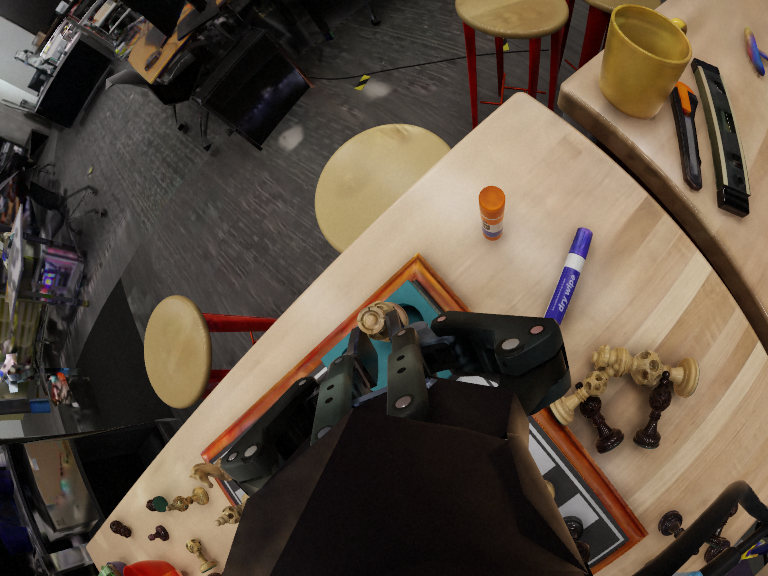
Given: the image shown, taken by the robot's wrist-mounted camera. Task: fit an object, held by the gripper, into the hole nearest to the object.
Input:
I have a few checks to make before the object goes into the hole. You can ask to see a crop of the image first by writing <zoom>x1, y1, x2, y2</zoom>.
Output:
<zoom>330, 230, 500, 400</zoom>
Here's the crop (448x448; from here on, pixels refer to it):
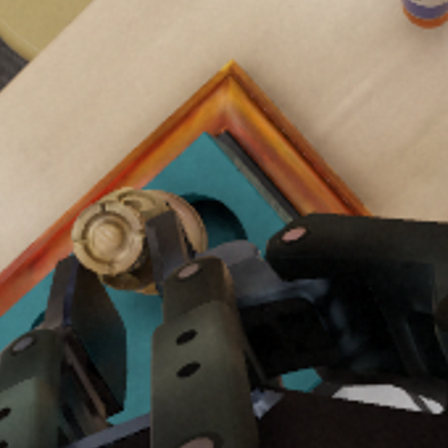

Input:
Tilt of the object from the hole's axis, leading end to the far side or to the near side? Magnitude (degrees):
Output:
9 degrees to the far side

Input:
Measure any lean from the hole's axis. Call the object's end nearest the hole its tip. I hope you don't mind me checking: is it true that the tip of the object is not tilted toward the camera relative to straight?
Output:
Yes

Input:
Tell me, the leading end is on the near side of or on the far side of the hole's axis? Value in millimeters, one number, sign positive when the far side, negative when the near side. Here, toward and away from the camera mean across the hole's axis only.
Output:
9.4
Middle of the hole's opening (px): [193, 249]
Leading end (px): [155, 242]
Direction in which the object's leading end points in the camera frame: [0.15, 0.12, 0.98]
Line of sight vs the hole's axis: 15 degrees
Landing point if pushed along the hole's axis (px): [163, 243]
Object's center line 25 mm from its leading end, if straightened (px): [127, 238]
